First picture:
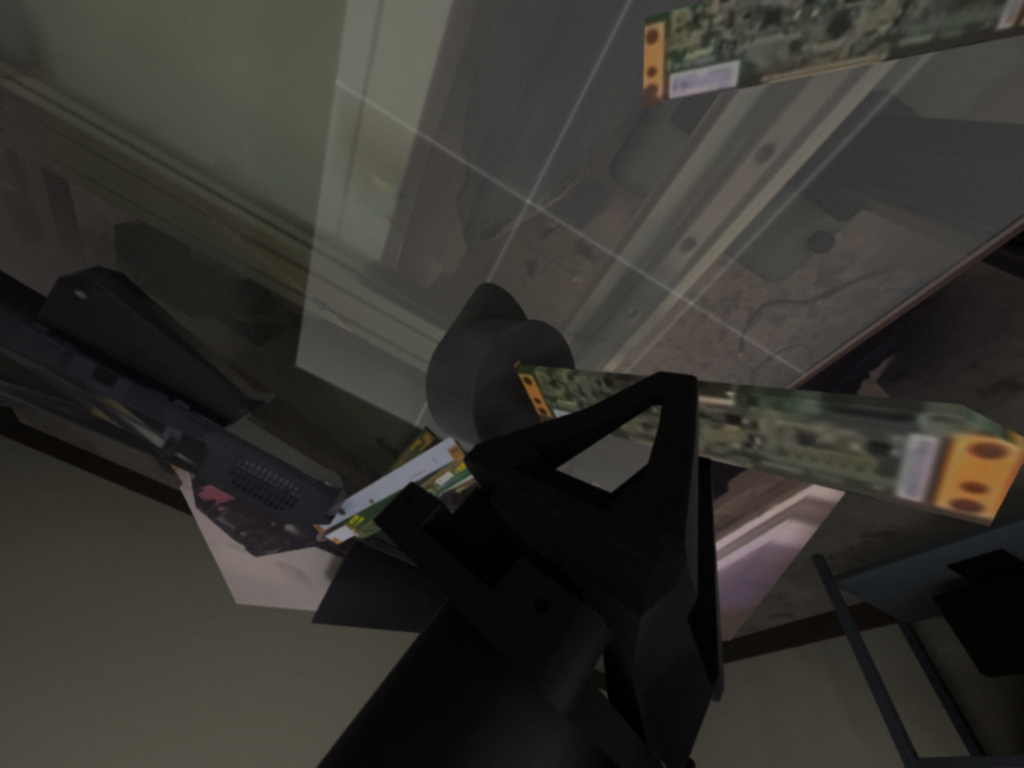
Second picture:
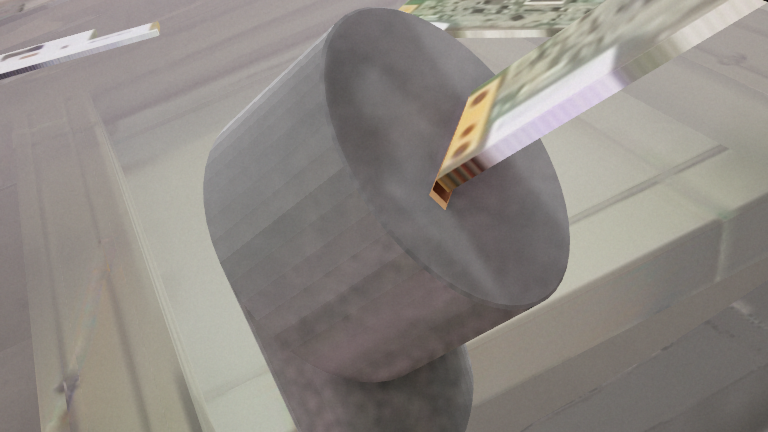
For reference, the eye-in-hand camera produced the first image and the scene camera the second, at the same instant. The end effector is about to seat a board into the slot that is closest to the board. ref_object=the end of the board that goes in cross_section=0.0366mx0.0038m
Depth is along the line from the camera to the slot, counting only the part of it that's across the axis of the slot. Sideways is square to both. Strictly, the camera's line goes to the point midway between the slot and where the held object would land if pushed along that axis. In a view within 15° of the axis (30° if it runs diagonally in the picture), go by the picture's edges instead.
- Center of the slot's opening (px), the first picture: (531, 392)
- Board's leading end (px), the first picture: (530, 392)
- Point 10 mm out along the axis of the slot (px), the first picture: (544, 395)
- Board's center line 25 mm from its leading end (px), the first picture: (567, 399)
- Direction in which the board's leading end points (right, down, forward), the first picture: [-0.70, -0.11, 0.71]
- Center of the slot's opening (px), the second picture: (457, 149)
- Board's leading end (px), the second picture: (459, 139)
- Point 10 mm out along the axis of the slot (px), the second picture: (489, 126)
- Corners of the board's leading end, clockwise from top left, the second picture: (469, 92), (479, 103), (448, 192), (436, 180)
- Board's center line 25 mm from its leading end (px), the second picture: (546, 84)
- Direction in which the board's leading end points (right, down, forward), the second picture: [-0.69, 0.42, 0.59]
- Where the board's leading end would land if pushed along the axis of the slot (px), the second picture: (455, 142)
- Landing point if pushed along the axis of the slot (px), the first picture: (528, 392)
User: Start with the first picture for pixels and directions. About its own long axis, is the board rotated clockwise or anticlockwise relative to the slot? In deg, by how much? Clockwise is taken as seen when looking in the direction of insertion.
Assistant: 1° anticlockwise
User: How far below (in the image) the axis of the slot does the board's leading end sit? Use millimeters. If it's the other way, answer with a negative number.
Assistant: 0.0
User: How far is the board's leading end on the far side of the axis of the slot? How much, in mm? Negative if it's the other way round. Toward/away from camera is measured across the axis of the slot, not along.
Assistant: -1.9
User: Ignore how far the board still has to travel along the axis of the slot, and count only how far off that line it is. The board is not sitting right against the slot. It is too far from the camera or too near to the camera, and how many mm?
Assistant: Too near to the camera, by 1.9 mm.
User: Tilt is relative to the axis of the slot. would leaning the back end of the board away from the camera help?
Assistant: no
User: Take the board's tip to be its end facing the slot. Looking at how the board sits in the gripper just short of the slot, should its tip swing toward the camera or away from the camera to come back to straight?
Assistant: Its tip should swing 2° away from the camera.
